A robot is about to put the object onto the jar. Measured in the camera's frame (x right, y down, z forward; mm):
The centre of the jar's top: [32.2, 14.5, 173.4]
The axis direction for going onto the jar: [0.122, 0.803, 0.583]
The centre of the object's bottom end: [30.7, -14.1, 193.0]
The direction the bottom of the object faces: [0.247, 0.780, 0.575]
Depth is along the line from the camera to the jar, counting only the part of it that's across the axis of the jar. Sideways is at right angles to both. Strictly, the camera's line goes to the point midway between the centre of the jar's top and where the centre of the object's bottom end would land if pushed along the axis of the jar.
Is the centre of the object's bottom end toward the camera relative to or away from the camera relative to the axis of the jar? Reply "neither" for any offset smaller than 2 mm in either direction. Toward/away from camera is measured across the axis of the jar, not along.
Away
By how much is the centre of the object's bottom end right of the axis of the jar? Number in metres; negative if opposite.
-0.004
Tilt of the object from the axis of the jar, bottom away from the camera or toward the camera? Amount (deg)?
Away, 1°
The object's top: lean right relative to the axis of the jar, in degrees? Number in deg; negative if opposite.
-7
